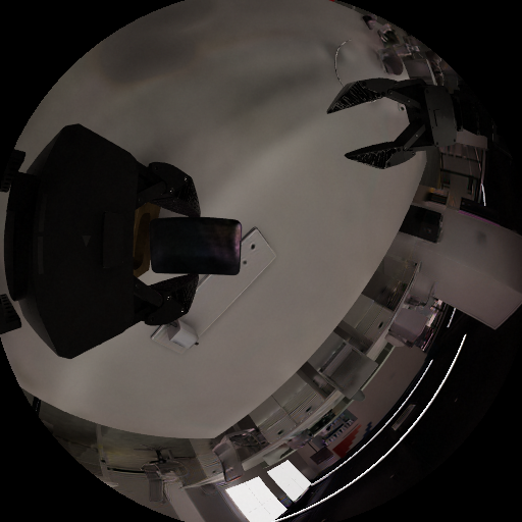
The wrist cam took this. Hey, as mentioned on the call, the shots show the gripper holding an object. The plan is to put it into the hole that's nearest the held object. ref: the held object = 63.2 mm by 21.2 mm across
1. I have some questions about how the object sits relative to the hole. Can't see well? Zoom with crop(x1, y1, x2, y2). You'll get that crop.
crop(100, 130, 280, 310)
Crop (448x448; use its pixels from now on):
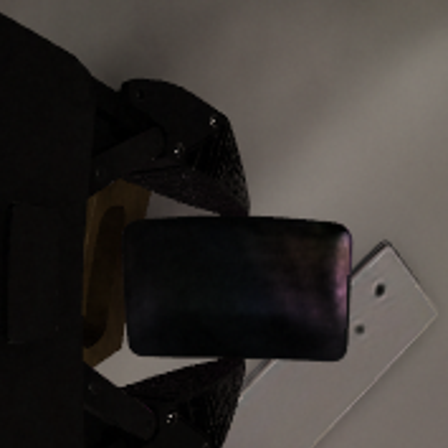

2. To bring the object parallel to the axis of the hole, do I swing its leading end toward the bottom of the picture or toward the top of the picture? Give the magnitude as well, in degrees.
up, 13.8°

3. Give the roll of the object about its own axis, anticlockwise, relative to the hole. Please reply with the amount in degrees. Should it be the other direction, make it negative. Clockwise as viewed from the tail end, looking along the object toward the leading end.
+0.3

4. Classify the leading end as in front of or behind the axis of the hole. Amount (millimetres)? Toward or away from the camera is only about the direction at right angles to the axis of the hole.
Unclear from this view: probably between 4.0 mm in front and 8.0 mm behind. I'd look again from closer, or from another side.
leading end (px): [125, 286]
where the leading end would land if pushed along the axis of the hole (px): [102, 278]
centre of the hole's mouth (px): [102, 277]
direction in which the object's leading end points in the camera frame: [-0.99, -0.03, -0.17]

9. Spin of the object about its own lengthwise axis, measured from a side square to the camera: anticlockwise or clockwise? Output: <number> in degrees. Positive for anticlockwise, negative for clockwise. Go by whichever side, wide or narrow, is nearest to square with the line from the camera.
+10.1
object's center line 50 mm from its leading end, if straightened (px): [224, 315]
